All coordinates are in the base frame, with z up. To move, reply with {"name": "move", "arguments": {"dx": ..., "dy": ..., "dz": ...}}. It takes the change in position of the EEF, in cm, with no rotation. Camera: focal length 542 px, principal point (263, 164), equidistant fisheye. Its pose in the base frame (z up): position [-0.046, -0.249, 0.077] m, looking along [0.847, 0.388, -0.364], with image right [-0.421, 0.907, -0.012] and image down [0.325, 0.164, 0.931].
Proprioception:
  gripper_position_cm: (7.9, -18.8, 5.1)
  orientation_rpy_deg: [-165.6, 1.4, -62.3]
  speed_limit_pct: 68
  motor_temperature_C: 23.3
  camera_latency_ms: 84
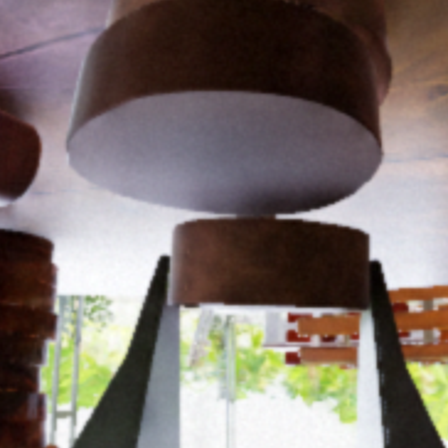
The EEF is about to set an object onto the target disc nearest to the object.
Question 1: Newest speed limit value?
68%
